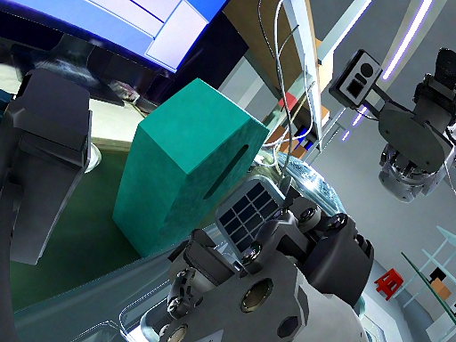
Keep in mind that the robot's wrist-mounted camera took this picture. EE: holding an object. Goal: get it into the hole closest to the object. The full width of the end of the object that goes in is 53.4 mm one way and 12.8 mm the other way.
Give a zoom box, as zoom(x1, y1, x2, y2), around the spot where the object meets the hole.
zoom(160, 120, 290, 250)
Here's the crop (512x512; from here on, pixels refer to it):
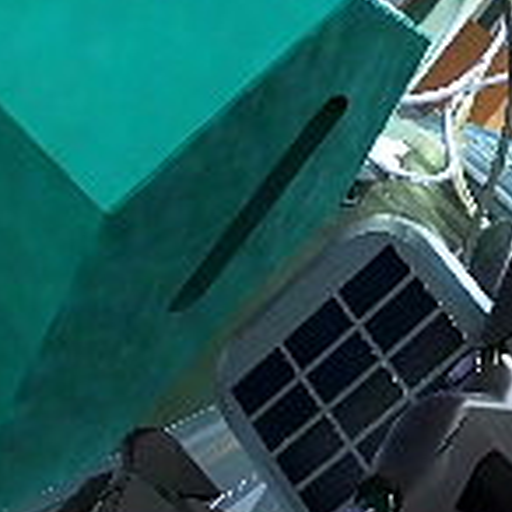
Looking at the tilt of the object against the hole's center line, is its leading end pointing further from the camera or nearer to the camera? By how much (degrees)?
further, 12°
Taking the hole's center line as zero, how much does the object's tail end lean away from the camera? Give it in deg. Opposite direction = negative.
-12
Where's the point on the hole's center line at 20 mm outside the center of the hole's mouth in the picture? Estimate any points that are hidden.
[332, 277]
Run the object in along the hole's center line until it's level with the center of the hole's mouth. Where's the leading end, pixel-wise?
[242, 234]
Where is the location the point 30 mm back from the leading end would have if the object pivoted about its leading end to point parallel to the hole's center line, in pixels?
[410, 390]
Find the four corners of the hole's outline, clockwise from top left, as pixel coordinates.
[331, 93], [354, 99], [193, 307], [161, 315]
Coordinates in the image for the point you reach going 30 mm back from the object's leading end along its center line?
[384, 407]
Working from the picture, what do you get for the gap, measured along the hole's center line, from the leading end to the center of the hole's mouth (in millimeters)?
15 mm
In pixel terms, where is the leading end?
[295, 284]
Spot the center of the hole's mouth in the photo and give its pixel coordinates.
[257, 208]
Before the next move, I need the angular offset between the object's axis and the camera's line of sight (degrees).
67°
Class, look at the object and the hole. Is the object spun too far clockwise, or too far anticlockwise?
clockwise
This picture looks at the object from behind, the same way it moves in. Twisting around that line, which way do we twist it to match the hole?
Counterclockwise.
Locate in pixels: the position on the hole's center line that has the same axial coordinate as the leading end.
[312, 258]
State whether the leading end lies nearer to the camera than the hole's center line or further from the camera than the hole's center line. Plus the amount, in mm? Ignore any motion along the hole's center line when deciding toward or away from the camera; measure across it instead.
Unclear from this view: probably between 0 mm and 11 mm further. A closer look or another angle would help.
